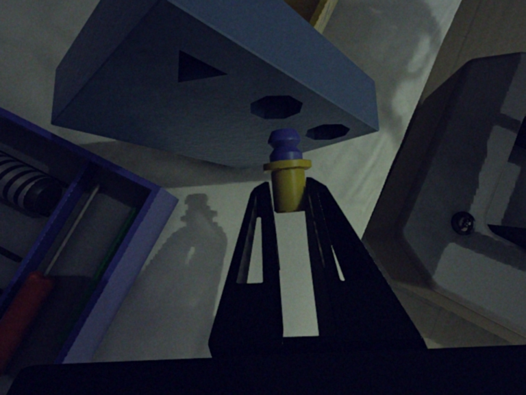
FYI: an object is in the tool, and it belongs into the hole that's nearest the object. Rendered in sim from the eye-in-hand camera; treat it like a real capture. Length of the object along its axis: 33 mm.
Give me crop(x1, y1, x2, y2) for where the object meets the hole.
crop(190, 70, 370, 250)
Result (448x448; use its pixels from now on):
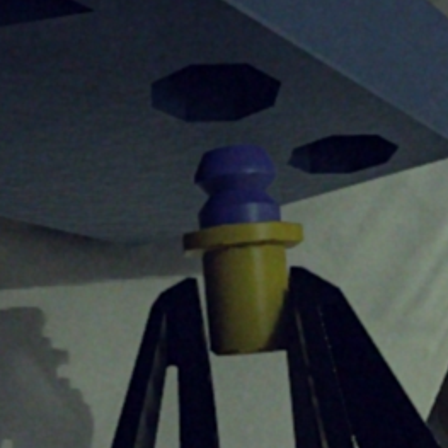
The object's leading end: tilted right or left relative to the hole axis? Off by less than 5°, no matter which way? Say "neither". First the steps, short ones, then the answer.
Leading end at [233, 152]
30 mm back along its center line: [249, 334]
If it were straight, that would be at [240, 333]
The difference has a component of 9.7 px right
At about 6.25 px/mm, that's 9.7 / 6.25 = 1.6 mm
Its rear end leans asin(1.6 / 30) = 3° that way, so its leading end points left
=> neither
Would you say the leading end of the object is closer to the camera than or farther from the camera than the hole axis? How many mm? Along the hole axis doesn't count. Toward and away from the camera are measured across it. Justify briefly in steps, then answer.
Leading end at [233, 152], hole at [214, 95]
Gap along the axis ≈ 7.2 mm
Pushed straight in, it lands at [231, 111]
Its miss has a component of 17.5 px farther from the camera
Scale that way ≈ 2.72 px/mm
Offset = 17.5 / 2.72 = 6.4 mm
=> Farther, 6.4 mm
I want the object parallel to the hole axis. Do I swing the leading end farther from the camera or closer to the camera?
Farther
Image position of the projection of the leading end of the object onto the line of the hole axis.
[216, 138]
